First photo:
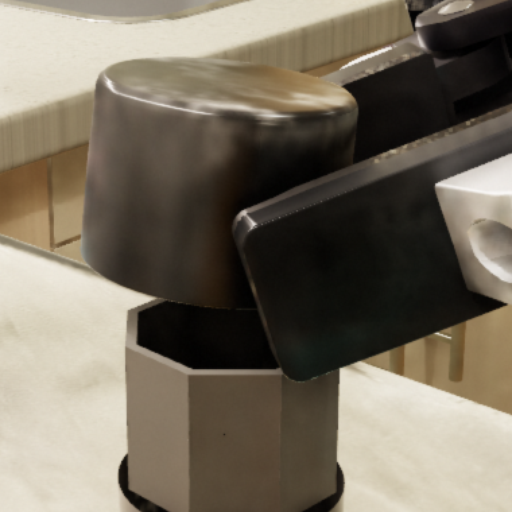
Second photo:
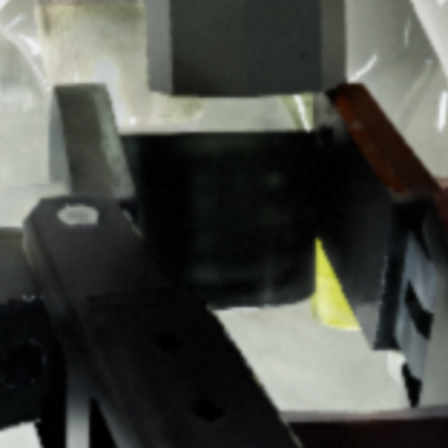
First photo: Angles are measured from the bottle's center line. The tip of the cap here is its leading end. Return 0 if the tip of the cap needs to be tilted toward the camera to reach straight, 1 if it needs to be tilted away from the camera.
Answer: 1
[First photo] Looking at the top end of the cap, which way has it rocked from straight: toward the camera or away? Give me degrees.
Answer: Away from the camera, 3°
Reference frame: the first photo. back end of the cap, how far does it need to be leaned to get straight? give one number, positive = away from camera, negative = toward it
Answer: -3°
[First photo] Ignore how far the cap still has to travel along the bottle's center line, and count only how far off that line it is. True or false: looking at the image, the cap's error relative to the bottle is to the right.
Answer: False
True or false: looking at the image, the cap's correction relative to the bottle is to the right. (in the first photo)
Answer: True
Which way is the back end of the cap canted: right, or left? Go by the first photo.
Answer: It's canted right.
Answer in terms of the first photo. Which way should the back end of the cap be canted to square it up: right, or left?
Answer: It should be canted left.
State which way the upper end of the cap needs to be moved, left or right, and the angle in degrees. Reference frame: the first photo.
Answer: Left, 7 degrees
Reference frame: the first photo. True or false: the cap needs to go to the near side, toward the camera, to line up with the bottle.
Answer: True
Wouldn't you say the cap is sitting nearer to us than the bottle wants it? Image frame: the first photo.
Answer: No
